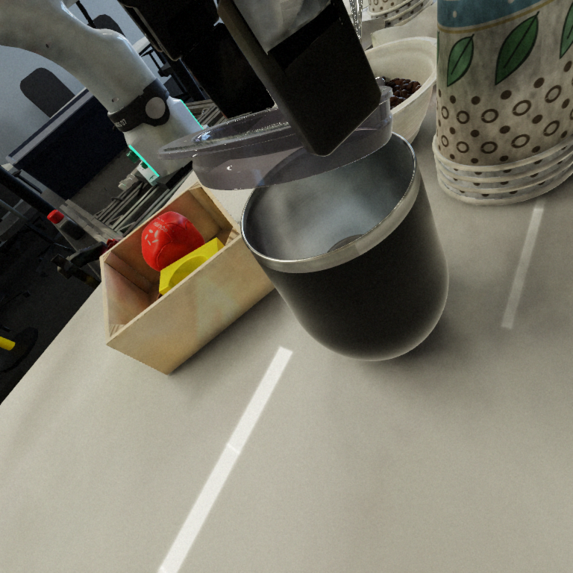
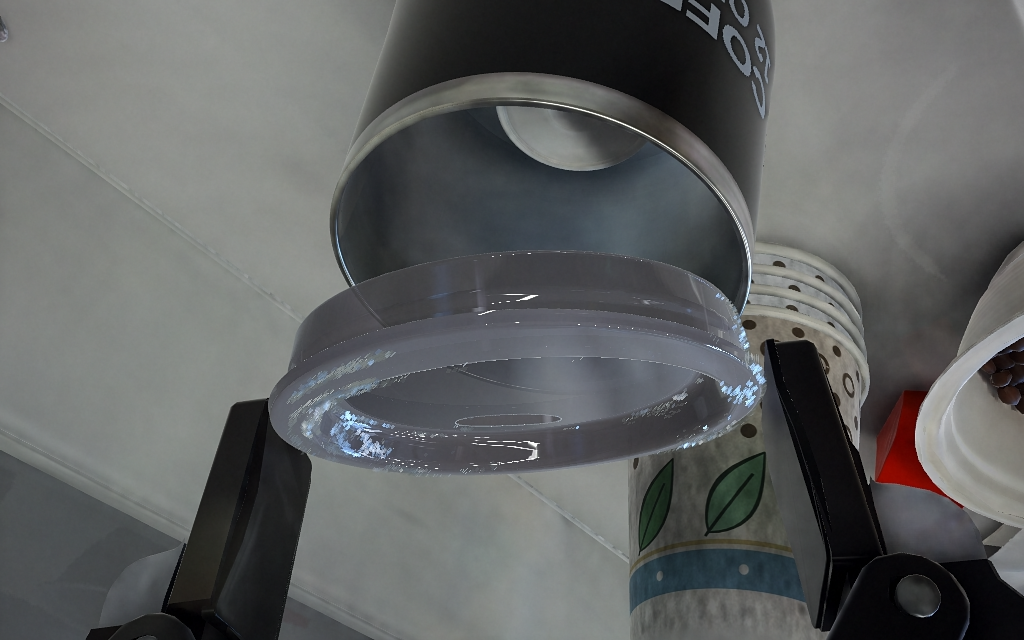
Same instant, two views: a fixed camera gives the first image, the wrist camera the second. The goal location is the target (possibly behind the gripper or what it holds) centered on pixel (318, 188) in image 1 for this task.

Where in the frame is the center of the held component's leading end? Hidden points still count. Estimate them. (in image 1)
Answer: [290, 155]

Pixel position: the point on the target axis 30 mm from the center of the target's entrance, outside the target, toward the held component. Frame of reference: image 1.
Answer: [287, 125]

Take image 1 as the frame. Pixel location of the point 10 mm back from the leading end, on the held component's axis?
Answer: [285, 128]

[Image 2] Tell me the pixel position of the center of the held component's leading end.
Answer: [516, 342]

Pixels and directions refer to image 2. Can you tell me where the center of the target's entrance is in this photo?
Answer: [534, 274]

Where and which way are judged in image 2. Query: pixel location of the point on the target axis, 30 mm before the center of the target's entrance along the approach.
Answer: [506, 406]

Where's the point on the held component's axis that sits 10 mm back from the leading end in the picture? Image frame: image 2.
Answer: [520, 398]

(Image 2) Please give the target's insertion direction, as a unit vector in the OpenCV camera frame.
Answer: [0.17, -0.77, 0.62]

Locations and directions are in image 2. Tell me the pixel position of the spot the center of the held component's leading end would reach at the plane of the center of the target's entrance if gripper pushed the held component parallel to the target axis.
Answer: [534, 259]

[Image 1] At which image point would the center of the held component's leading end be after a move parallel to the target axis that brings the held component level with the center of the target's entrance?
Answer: [310, 193]

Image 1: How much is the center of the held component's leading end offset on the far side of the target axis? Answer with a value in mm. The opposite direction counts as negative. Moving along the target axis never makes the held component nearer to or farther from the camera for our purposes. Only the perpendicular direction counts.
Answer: 0

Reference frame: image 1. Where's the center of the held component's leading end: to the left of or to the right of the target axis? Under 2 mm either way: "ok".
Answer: left

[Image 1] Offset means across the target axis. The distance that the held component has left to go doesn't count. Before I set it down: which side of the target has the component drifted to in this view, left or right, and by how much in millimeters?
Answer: Left, 4 millimeters

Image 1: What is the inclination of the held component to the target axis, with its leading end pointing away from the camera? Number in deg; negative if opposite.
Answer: -15

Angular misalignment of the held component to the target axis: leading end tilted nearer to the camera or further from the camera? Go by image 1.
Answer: nearer

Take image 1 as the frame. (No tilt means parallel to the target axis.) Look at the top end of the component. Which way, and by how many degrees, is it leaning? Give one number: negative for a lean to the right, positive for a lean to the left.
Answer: -16°

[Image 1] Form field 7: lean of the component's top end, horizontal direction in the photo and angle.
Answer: Right, 16°

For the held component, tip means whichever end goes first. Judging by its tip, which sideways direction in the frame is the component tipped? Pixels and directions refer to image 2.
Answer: Left

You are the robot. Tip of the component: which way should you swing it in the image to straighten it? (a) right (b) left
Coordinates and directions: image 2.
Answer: a
